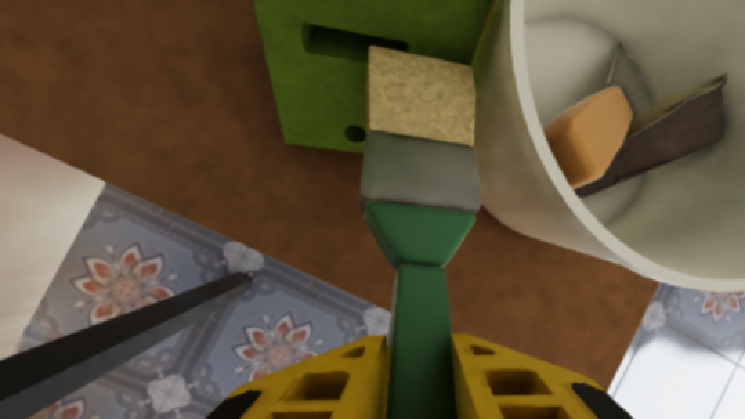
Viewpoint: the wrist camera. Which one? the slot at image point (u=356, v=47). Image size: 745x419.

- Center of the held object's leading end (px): [420, 60]
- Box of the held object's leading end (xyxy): [368, 43, 472, 76]
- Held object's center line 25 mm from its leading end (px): [420, 104]
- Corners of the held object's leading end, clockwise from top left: [369, 43], [472, 65], [468, 76], [368, 56]
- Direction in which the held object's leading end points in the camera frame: [0.00, -0.91, 0.41]
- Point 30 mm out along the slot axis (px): [350, 92]
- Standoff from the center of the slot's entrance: 9 mm
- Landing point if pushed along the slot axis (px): [420, 48]
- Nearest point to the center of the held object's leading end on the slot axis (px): [354, 59]
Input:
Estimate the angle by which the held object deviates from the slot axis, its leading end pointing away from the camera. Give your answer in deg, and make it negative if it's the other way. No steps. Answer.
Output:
-5
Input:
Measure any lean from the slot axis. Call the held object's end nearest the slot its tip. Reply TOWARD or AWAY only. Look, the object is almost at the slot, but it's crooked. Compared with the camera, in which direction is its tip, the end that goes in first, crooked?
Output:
TOWARD
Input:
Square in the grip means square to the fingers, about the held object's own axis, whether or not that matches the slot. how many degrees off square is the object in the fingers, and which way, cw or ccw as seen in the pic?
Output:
12° cw
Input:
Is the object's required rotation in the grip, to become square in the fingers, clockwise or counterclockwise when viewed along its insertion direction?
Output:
Counterclockwise
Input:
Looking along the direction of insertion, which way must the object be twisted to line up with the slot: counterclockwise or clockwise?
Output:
counterclockwise
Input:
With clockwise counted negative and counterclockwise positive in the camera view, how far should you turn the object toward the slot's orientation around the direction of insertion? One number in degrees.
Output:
+2°
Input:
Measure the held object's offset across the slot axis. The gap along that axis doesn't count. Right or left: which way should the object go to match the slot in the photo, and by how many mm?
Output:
Left, 28 mm
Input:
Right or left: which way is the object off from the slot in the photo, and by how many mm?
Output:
Right, 28 mm
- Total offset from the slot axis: 28 mm
